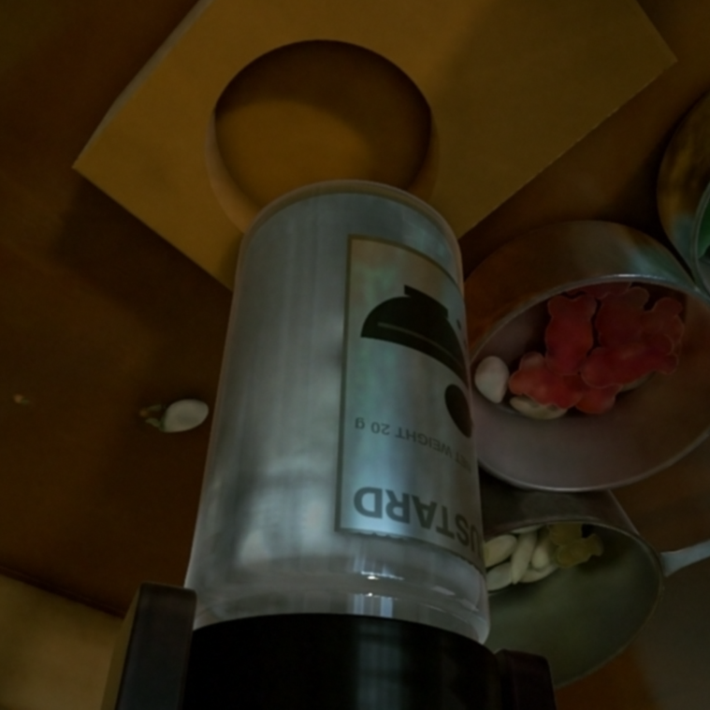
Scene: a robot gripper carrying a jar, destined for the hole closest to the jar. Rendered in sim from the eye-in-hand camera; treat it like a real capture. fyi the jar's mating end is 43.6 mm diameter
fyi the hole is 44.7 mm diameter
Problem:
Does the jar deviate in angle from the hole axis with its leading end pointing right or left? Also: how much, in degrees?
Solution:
Right, 3.3°
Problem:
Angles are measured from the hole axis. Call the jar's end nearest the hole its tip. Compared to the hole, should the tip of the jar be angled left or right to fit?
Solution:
Left.
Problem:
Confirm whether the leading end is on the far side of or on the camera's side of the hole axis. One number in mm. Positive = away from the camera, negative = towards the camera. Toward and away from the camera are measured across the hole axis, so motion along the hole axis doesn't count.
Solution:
18.1
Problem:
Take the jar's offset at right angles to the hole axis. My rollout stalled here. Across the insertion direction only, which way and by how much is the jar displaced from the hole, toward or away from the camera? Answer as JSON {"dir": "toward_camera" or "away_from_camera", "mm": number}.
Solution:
{"dir": "away_from_camera", "mm": 18.1}
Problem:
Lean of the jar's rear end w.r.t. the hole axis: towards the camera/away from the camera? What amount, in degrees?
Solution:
Away, 15.8°
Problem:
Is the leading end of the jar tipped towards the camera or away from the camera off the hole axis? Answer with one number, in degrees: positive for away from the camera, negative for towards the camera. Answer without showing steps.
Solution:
-15.8
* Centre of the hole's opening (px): [323, 161]
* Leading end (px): [350, 259]
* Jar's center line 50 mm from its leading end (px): [340, 486]
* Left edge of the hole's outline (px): [205, 163]
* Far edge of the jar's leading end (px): [352, 327]
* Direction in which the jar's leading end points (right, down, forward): [0.03, -0.80, 0.60]
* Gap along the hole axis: 6.0 mm
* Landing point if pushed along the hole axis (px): [349, 244]
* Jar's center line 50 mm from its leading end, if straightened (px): [358, 432]
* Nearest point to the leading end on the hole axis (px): [323, 174]
